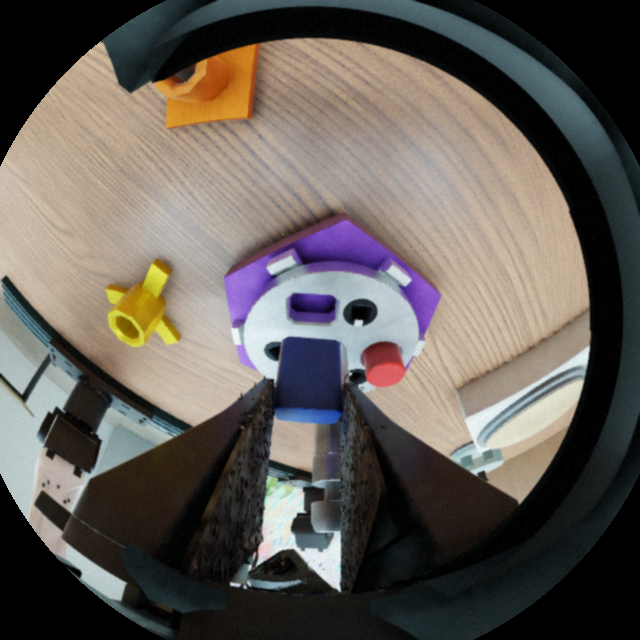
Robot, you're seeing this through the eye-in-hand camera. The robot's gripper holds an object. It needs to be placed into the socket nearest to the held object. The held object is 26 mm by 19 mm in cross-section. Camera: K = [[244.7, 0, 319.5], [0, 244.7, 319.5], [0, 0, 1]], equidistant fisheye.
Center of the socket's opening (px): (312, 310)
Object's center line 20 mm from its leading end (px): (308, 389)
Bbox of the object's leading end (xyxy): [281, 334, 343, 361]
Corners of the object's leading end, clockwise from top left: (281, 334), (343, 338), (336, 361), (282, 357)
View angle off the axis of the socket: 38°
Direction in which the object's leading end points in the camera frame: [0.02, -0.77, 0.64]
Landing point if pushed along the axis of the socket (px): (313, 305)
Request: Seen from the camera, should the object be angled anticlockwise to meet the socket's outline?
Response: Yes
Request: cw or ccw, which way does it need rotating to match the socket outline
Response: ccw
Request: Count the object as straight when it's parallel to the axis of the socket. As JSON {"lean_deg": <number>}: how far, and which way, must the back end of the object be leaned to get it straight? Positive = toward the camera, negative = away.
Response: {"lean_deg": 10}
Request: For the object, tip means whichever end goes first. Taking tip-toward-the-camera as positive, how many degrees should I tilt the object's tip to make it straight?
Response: -10 degrees
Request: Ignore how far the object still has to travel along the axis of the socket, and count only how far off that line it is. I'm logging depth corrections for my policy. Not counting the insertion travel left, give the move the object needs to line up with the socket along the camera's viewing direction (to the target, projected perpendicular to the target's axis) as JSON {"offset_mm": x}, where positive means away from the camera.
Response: {"offset_mm": 3.6}
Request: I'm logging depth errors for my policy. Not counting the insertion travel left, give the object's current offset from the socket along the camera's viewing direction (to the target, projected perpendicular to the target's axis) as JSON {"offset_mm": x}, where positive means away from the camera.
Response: {"offset_mm": -3.6}
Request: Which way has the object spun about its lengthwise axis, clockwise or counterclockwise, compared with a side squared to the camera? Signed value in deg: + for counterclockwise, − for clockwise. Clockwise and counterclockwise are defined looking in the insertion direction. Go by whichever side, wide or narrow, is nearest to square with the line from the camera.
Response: -2
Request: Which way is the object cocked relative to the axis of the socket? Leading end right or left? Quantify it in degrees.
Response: 0°
